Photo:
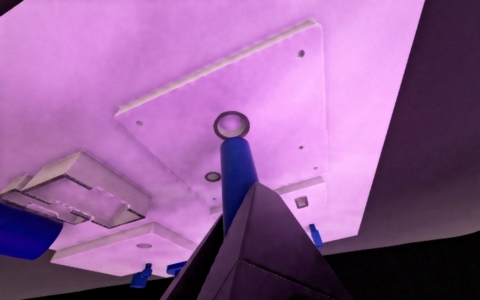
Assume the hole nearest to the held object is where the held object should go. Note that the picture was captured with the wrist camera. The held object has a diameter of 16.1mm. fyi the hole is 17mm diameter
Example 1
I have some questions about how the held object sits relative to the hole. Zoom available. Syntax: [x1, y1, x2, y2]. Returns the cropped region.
[160, 110, 290, 240]
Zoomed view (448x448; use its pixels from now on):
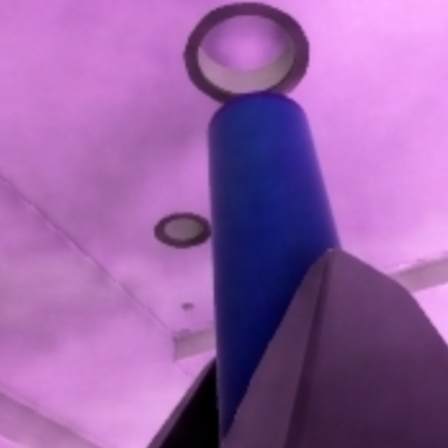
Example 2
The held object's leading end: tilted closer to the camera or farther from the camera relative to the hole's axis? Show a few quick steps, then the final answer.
Leading end at [258, 132]
30 mm back along its center line: [282, 292]
If it were straight, that would be at [277, 303]
The difference has a component of 10.4 px closer to the camera
At about 4.61 px/mm, that's 10.4 / 4.61 = 2.3 mm
Its tail end leans asin(2.3 / 30) = 4° that way, so its leading end points farther from the camera
=> Farther
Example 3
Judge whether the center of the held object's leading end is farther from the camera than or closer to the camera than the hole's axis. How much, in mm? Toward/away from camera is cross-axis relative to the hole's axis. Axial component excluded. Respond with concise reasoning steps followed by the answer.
Leading end at [258, 132], hole at [246, 58]
Gap along the axis ≈ 17.1 mm
Pushed straight in, it lands at [251, 66]
Its miss has a component of 8.7 px farther from the camera
Scale that way ≈ 4.66 px/mm
Offset = 8.7 / 4.66 = 1.9 mm
=> Farther, 1.9 mm
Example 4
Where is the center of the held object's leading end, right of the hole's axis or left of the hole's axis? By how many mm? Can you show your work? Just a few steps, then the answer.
Leading end at [258, 132], hole at [246, 58]
Gap along the axis ≈ 17.1 mm
Pushed straight in, it lands at [251, 66]
Its miss has a component of 3.5 px right
Scale that way ≈ 5.69 px/mm
Offset = 3.5 / 5.69 = 0.6 mm
=> Right, 0.6 mm
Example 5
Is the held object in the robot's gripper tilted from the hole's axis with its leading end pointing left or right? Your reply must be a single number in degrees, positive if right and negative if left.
-1
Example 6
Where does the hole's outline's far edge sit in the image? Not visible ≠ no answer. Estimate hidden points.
[251, 96]
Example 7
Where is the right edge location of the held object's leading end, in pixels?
[309, 125]
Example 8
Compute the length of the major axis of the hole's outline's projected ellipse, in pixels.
98 px
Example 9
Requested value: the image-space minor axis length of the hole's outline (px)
79 px
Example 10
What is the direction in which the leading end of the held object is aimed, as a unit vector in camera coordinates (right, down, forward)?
[-0.12, -0.62, 0.77]
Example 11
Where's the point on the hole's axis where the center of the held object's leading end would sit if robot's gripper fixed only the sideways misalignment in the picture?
[253, 123]
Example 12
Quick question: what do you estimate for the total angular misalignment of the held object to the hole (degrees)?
5 degrees
